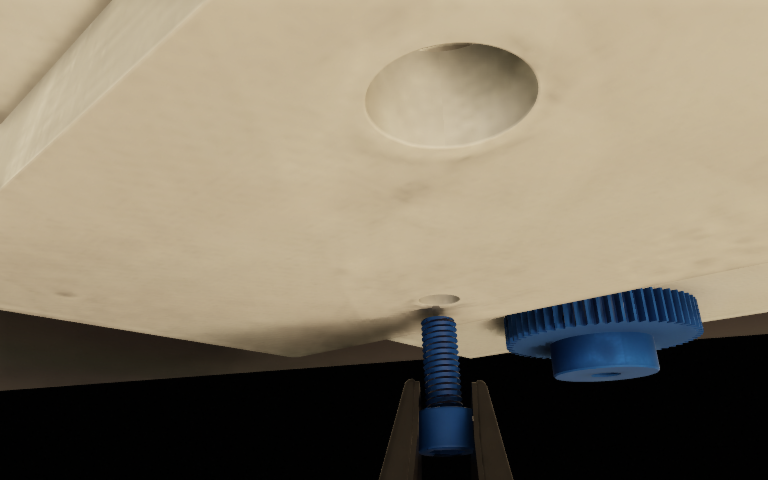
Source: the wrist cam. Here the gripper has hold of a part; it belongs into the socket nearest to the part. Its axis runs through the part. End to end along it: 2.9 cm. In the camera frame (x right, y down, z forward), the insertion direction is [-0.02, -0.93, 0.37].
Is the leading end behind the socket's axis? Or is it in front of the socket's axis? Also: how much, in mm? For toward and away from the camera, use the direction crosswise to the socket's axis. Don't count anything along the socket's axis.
Behind, 7 mm
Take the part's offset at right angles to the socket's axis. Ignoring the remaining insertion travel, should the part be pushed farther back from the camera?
No.
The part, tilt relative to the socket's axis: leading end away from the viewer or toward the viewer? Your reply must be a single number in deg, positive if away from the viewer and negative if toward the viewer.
7
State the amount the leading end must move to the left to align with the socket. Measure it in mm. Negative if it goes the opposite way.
0
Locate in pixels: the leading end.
[438, 322]
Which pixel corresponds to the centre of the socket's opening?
[439, 300]
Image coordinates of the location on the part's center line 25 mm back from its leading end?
[446, 434]
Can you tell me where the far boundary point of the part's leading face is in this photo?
[438, 328]
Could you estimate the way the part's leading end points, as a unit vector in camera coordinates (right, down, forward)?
[-0.02, -0.88, 0.48]
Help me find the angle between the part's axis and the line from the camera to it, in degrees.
70 degrees
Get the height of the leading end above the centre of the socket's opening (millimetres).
3 mm
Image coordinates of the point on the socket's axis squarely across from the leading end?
[439, 314]
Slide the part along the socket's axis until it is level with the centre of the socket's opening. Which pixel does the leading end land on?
[437, 308]
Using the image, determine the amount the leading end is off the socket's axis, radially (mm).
7 mm
